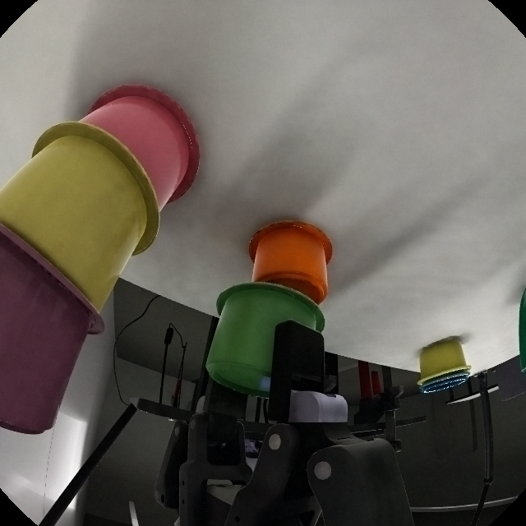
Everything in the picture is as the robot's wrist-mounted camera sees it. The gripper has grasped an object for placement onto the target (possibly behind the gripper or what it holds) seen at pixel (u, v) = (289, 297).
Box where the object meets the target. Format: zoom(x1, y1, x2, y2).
zoom(150, 250, 350, 450)
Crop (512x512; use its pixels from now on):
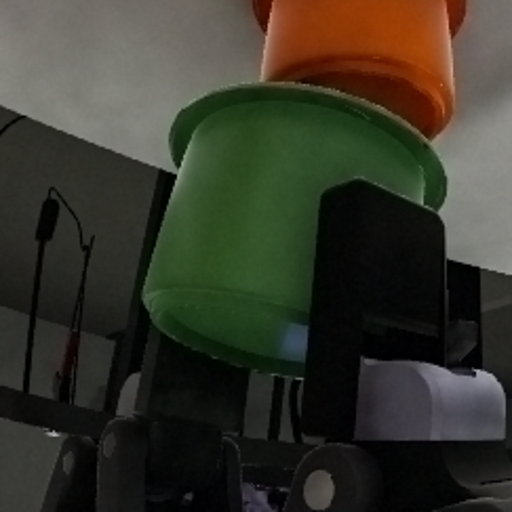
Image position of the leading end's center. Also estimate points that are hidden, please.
(306, 170)
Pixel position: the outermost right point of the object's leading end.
(445, 190)
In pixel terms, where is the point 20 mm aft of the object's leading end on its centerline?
(284, 261)
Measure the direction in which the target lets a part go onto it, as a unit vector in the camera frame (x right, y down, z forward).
[0.09, -0.77, 0.63]
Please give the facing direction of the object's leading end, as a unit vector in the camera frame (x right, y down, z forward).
[0.21, -0.70, 0.69]
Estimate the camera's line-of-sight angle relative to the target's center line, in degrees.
58
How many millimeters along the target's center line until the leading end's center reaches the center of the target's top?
12.2 mm
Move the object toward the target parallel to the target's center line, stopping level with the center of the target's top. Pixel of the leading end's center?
(311, 117)
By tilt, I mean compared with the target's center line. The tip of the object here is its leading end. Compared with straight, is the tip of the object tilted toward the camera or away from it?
The tip is tilted 5° away from the camera.
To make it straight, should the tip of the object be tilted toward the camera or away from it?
The tip should be tilted 5° toward the camera.
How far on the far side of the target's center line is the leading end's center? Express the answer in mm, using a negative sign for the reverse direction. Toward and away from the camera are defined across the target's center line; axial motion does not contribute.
-0.7
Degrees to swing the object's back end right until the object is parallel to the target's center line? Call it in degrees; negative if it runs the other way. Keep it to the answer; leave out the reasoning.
7
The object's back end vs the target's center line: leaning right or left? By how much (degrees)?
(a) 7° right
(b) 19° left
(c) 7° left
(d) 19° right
c
